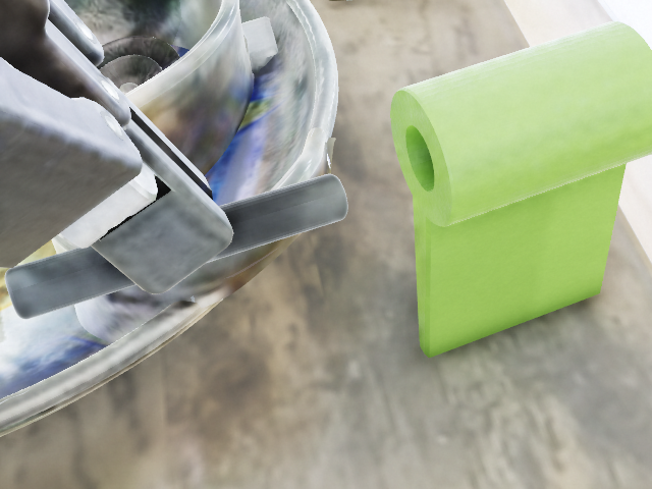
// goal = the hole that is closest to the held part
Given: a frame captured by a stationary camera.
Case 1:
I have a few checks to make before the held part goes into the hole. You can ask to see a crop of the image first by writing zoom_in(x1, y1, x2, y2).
zoom_in(230, 30, 570, 370)
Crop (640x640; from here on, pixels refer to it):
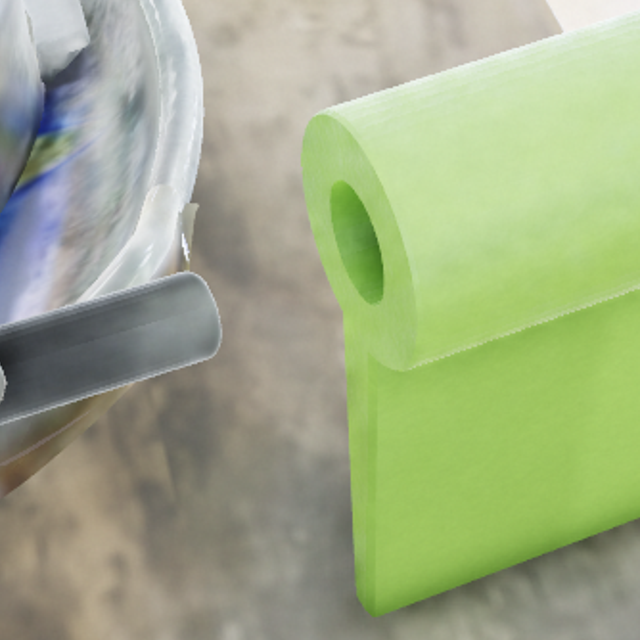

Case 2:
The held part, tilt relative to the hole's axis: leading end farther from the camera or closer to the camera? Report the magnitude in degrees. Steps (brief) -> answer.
Leading end at [210, 311]
20 mm back along its center line: [44, 361]
If it were straight, that would be at [45, 366]
The difference has a component of 0.7 px closer to the camera
At about 1.32 px/mm, that's 0.7 / 1.32 = 0.5 mm
Its back end leans asin(0.5 / 20) = 1° that way, so its leading end points farther from the camera
Final answer: 1° farther

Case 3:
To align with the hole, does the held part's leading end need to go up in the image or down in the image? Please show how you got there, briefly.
Leading end at [210, 311], hole at [356, 243]
Gap along the axis ≈ 18.6 mm
Pushed straight in, it lands at [357, 261]
Its miss has a component of 17.5 px down in the image
Scale that way ≈ 8.66 px/mm
Offset = 17.5 / 8.66 = 2.0 mm
Final answer: up

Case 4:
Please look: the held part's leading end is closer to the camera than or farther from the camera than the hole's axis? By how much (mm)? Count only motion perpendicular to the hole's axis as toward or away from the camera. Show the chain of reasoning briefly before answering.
Leading end at [210, 311], hole at [356, 243]
Gap along the axis ≈ 18.6 mm
Pushed straight in, it lands at [357, 261]
Its miss has a component of 5.0 px farther from the camera
Scale that way ≈ 2.7 px/mm
Offset = 5.0 / 2.7 = 1.9 mm
Final answer: 1.9 mm farther

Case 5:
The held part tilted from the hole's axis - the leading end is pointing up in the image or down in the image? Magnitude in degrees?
2° down

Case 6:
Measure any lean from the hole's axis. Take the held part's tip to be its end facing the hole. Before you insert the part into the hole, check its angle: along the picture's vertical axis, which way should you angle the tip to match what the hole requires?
Up

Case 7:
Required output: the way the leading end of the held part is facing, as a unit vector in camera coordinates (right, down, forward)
[0.93, -0.29, 0.23]
